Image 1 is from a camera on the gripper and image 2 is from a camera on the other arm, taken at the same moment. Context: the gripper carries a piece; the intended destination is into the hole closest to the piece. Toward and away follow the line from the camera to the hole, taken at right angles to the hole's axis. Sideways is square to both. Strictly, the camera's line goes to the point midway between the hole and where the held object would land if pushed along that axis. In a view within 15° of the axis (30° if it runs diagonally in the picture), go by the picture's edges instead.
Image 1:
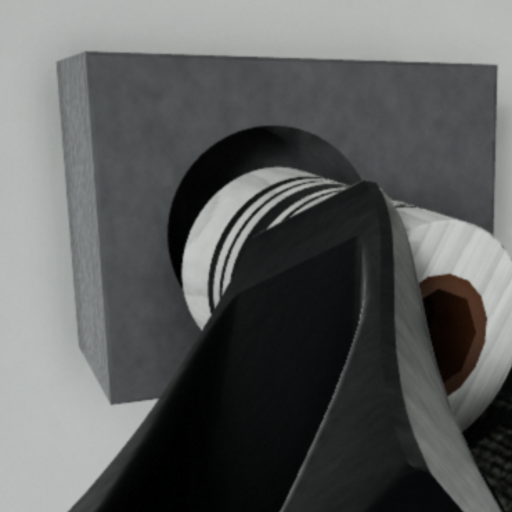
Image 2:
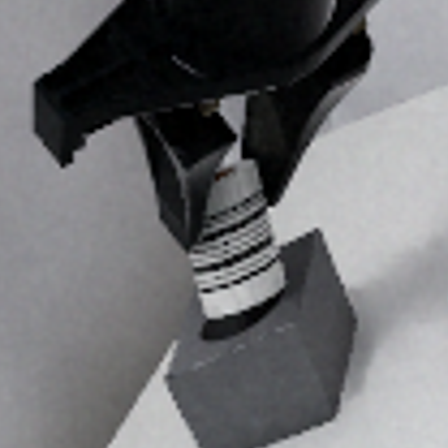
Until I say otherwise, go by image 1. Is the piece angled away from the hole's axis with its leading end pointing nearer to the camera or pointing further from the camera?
nearer

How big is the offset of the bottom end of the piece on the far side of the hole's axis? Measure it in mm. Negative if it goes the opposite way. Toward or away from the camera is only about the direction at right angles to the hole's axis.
-0.1
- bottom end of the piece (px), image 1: (272, 263)
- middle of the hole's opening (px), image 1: (275, 234)
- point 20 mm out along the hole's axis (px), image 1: (314, 249)
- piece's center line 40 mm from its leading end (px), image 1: (409, 328)
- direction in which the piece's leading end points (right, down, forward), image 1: [-0.62, -0.28, 0.74]
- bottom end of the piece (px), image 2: (245, 298)
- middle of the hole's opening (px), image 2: (241, 311)
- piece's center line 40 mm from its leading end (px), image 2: (217, 194)
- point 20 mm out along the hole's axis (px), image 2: (221, 266)
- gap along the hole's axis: 5.0 mm
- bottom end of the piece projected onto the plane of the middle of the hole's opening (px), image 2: (250, 309)
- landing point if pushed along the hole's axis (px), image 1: (264, 259)

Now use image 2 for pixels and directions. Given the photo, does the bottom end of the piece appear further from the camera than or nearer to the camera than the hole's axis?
nearer
